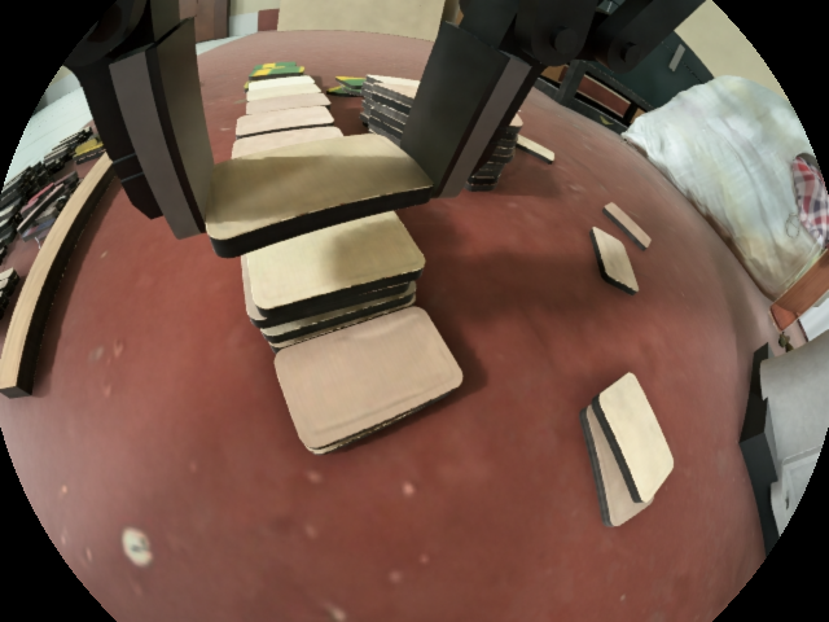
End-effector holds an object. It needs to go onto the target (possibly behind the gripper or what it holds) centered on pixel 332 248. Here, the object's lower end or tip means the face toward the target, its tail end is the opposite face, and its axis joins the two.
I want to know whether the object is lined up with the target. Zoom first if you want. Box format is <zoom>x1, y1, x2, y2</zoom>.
<zoom>110, 40, 480, 410</zoom>
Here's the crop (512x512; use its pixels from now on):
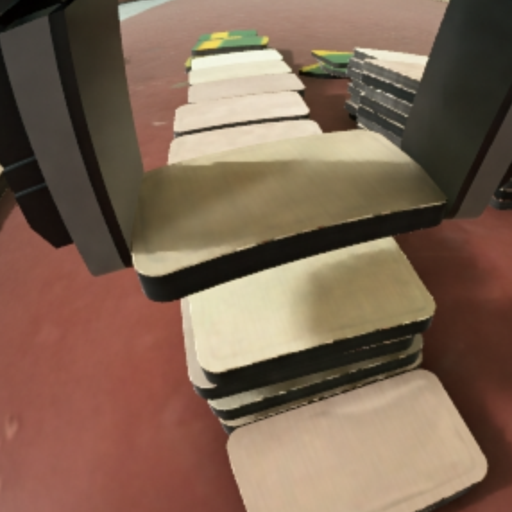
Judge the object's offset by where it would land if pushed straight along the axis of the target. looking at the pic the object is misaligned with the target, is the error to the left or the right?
to the left
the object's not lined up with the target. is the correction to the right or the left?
to the right
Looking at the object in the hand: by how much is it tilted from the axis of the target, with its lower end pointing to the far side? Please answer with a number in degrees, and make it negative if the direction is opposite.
0
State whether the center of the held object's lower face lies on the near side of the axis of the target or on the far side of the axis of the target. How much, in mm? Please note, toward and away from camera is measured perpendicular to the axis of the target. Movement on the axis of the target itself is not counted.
2.5 mm to the near side
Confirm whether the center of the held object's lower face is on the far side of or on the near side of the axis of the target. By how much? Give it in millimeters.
2.5 mm to the near side
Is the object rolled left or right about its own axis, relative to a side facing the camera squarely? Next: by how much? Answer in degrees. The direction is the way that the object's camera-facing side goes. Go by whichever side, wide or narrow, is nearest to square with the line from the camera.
20 degrees right
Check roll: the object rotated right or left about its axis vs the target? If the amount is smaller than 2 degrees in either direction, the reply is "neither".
right
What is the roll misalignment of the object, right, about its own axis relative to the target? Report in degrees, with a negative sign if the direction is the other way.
8
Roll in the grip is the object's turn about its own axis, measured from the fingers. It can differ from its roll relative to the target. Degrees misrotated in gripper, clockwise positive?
-10°
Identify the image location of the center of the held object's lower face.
[282, 204]
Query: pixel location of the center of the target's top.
[307, 288]
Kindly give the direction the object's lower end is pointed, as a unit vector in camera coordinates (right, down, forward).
[-0.22, 0.56, 0.80]
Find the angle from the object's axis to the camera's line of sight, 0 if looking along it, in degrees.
57
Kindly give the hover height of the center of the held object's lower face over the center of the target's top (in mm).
21.7
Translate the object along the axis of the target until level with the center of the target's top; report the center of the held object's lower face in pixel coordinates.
[285, 298]
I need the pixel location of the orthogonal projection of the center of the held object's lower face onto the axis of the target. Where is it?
[309, 195]
